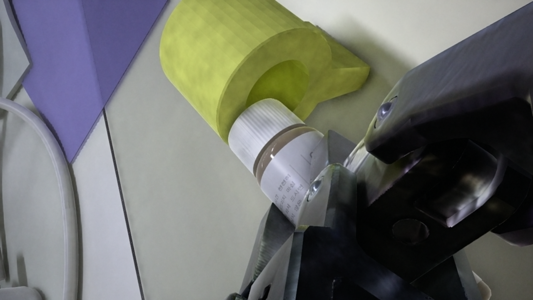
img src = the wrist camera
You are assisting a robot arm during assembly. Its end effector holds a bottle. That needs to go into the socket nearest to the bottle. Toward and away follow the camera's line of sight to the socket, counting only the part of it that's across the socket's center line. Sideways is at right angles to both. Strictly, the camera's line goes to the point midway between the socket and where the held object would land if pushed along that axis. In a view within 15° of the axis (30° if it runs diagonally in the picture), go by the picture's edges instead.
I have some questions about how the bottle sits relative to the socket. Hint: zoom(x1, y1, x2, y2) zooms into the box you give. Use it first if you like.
zoom(160, 40, 360, 240)
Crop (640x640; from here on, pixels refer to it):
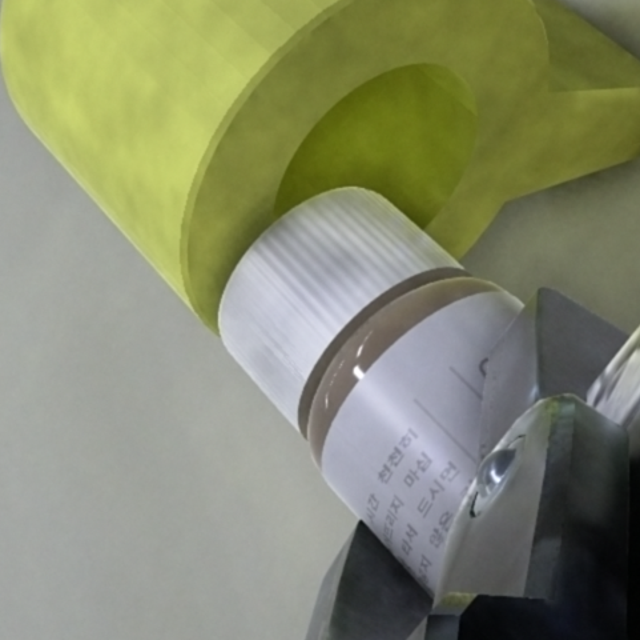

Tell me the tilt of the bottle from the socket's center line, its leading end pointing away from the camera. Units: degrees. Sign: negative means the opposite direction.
-4

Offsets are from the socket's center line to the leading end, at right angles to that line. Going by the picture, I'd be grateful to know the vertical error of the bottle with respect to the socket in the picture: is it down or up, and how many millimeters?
Down, 12 mm

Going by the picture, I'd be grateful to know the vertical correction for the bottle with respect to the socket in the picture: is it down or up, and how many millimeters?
Up, 12 mm

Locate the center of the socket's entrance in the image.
[378, 175]

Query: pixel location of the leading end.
[304, 272]

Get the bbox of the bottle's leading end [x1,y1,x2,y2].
[214, 183, 389, 356]

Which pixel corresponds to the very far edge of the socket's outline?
[426, 227]

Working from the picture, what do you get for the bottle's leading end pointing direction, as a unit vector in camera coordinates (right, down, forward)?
[-0.61, -0.63, 0.48]

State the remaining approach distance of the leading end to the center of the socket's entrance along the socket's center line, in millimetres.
2 mm

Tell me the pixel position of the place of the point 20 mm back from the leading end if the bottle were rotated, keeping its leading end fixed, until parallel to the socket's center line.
[433, 403]

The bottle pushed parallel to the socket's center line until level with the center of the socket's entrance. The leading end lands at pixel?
[294, 262]
